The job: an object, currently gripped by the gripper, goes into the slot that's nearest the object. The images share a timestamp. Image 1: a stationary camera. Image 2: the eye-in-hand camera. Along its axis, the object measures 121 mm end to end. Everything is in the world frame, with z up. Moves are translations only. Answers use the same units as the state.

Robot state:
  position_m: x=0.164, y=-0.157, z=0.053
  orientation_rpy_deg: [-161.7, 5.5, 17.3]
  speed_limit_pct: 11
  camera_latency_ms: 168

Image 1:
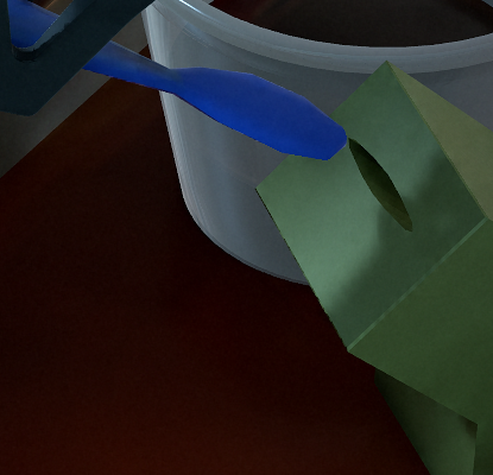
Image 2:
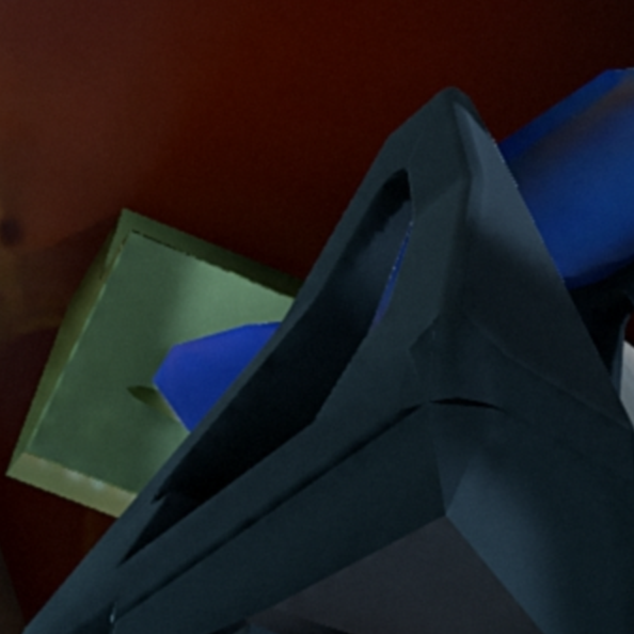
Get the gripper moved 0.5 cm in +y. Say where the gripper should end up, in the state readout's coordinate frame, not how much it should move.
x=0.164, y=-0.152, z=0.053
